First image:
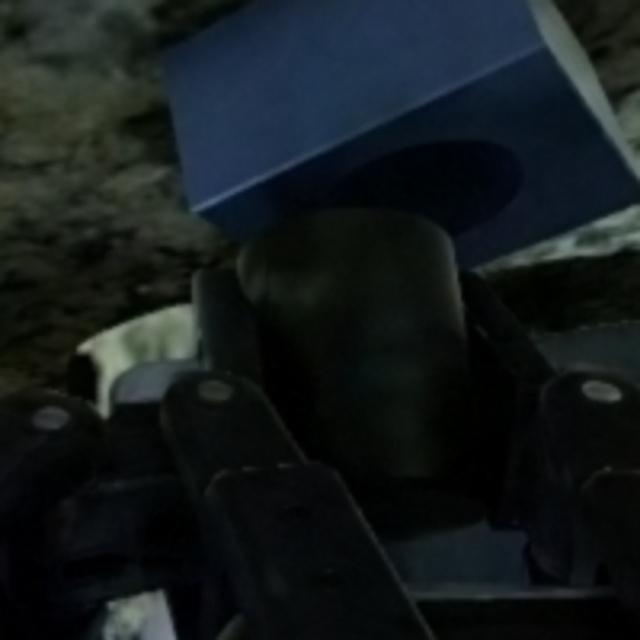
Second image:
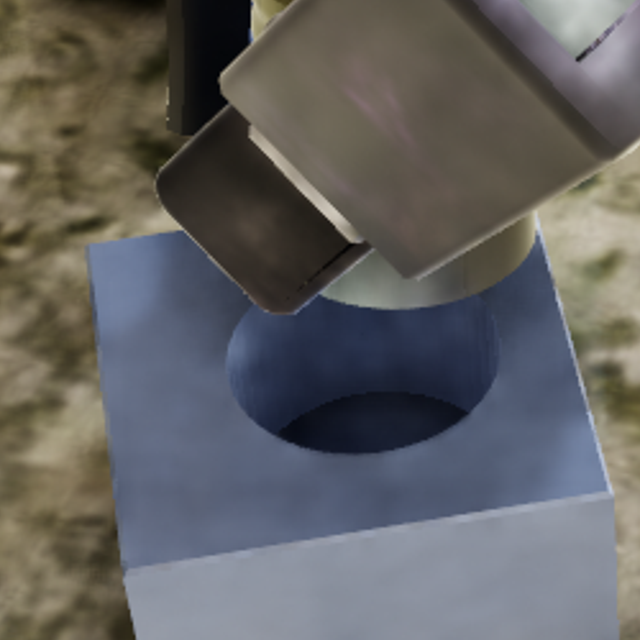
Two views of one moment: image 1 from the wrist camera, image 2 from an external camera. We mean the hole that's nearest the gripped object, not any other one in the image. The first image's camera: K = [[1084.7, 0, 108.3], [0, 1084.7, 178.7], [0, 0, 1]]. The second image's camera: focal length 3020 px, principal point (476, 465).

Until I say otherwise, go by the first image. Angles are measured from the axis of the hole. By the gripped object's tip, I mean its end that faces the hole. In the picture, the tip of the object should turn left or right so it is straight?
left

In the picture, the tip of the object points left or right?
right

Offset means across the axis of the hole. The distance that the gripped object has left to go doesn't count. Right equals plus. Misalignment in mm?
-13 mm
